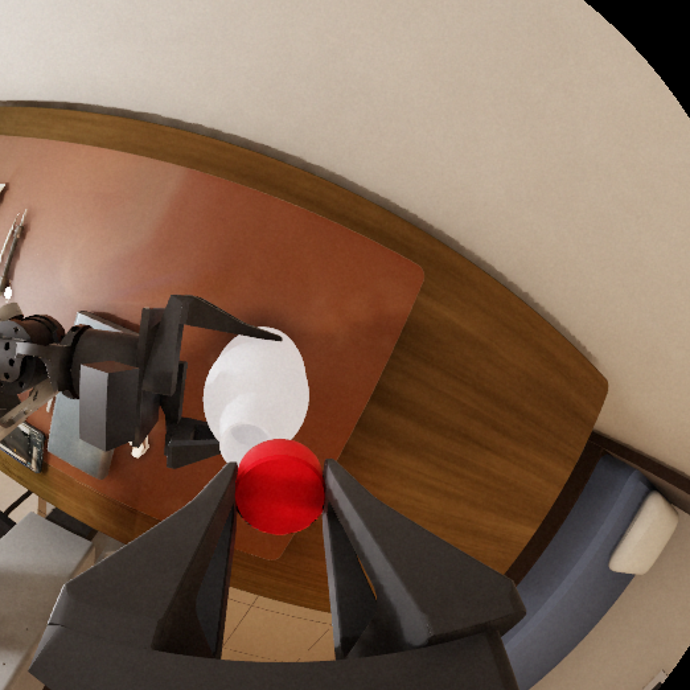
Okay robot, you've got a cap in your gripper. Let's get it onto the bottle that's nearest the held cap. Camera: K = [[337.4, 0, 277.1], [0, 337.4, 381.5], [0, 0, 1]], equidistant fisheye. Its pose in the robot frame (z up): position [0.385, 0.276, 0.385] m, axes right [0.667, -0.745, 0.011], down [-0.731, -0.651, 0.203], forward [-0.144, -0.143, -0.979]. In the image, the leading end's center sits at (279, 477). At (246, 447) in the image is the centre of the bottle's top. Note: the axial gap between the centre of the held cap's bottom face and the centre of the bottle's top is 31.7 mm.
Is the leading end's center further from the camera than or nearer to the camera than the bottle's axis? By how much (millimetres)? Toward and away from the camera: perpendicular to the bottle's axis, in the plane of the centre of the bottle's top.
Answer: nearer, 2.3 mm

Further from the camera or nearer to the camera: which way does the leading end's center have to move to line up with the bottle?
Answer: further

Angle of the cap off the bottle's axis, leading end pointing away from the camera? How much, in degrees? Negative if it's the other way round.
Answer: 1.2

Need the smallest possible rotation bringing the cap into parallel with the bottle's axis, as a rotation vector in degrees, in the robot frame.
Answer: [1, -1, 0]

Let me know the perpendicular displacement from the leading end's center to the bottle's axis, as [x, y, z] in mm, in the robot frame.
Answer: [-10.4, 10.1, 0.0]

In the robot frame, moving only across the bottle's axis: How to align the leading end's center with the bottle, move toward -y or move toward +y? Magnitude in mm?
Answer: +y, 10.1 mm
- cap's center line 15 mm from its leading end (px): (280, 498)
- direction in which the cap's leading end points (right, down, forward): [-0.01, -0.18, 0.98]
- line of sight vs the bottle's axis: 23.2°
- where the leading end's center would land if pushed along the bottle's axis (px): (278, 445)
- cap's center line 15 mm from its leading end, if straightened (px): (280, 499)
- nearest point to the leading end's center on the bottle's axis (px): (240, 480)
